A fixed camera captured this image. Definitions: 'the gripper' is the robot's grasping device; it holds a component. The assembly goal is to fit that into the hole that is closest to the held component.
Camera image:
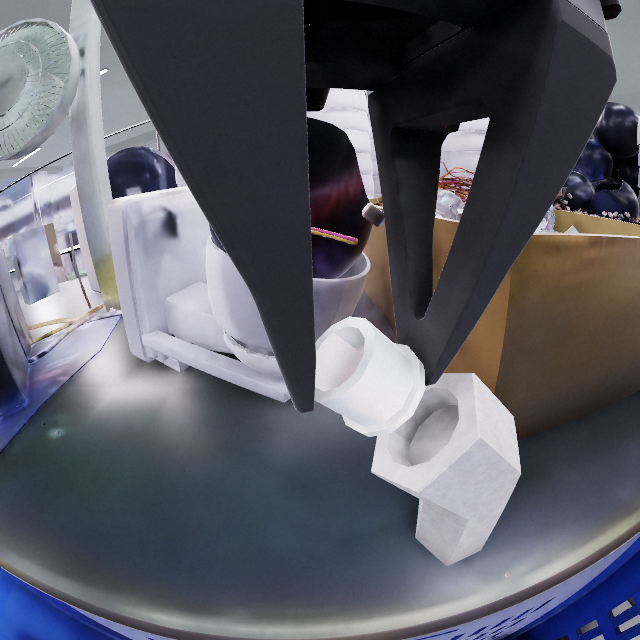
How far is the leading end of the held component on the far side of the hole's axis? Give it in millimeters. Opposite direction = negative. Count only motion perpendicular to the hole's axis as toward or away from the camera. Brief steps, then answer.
Leading end at (382, 390), hole at (421, 425)
Gap along the axis ≈ 18.3 mm
Pushed straight in, it lands at (427, 424)
Its miss has a component of 3.9 px towards the camera
Scale that way ≈ 2.35 px/mm
Offset = 3.9 / 2.35 = 1.7 mm
=> -1.7
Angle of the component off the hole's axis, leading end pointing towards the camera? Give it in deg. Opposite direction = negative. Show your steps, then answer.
If it were straight, the component would be seen about 58° from end-on
It's seen about 44° from end-on
Its tail end leans 58 - 44 = 14° towards the camera, so its leading end points away from the camera
=> -14
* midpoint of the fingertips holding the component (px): (362, 385)
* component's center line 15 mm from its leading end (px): (342, 362)
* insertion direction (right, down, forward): [0.75, 0.61, 0.26]
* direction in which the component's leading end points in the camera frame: [0.69, 0.53, 0.50]
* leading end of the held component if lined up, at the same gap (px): (377, 391)
